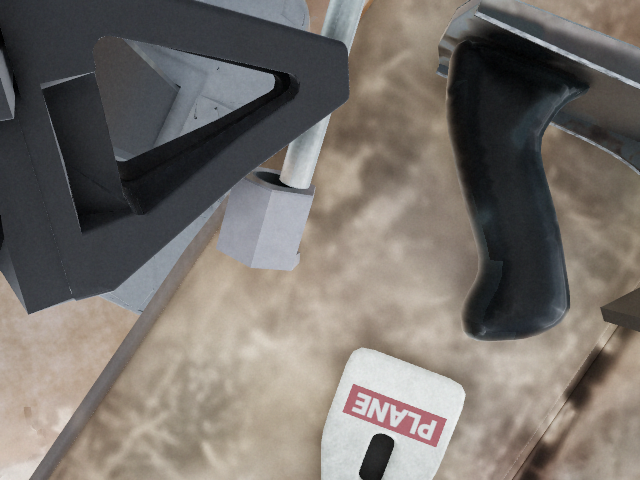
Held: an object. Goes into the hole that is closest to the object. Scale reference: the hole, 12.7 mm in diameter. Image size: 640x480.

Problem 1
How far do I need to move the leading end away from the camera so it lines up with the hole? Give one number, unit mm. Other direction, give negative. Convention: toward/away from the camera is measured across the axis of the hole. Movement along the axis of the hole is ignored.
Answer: 7

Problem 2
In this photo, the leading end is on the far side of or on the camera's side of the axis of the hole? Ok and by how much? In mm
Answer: 7 mm to the camera's side

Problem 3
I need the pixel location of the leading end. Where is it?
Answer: (293, 185)

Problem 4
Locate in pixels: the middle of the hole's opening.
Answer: (277, 179)

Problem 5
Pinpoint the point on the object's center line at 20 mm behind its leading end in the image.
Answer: (314, 113)

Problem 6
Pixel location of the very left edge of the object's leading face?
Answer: (278, 181)

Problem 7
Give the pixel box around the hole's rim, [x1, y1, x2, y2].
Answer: [255, 171, 298, 187]

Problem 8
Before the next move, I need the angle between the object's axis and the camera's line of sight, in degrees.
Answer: 76

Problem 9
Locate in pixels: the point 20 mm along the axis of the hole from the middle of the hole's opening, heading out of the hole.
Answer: (296, 110)

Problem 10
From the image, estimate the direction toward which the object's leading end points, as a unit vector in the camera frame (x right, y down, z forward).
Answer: [-0.29, 0.90, 0.32]

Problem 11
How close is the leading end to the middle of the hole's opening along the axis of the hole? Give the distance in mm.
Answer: 1 mm

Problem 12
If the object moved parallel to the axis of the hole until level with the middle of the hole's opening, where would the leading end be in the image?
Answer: (292, 190)

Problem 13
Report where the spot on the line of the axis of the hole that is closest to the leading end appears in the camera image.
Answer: (278, 175)

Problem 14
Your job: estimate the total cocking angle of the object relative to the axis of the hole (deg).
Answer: 1
